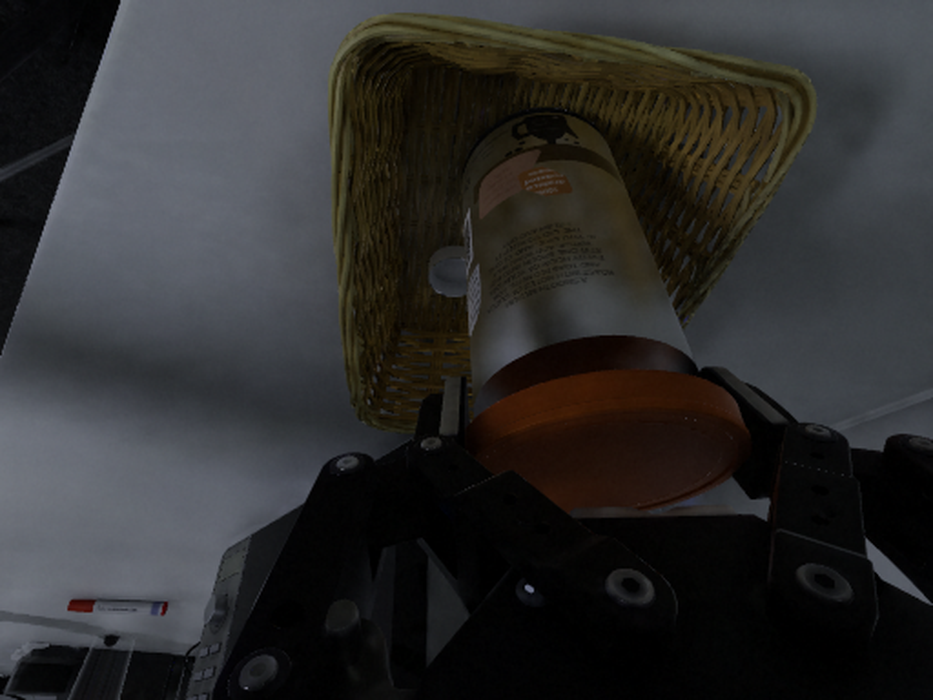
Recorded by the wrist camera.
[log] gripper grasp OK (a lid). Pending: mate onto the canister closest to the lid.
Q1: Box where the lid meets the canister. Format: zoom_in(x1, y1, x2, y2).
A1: zoom_in(280, 90, 820, 630)
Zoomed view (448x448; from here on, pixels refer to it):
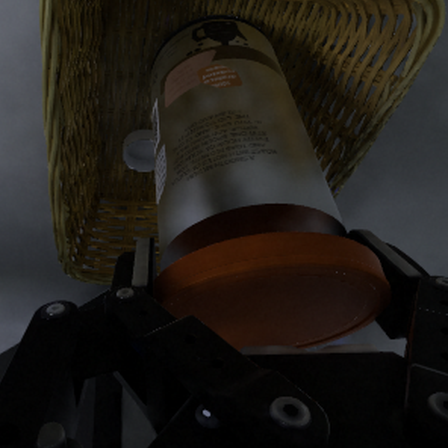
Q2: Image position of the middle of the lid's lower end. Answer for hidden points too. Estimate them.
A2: x=260, y=293
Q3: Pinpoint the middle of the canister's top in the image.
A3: x=252, y=262
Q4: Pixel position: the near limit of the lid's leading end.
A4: x=247, y=235
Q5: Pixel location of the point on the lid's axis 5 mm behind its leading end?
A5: x=262, y=306
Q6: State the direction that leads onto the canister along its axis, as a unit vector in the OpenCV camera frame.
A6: [-0.04, -0.78, 0.62]
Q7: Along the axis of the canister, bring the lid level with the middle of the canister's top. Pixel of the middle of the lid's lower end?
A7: x=249, y=245
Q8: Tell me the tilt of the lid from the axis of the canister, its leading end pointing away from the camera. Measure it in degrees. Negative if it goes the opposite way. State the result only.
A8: -3
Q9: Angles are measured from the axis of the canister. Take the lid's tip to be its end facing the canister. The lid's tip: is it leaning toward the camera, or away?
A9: toward
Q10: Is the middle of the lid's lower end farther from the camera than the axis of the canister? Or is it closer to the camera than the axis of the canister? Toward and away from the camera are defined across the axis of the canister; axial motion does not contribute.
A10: Closer
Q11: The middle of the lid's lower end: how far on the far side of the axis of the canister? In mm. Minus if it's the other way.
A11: -12.6
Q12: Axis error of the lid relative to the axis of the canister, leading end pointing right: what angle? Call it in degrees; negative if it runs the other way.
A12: +1
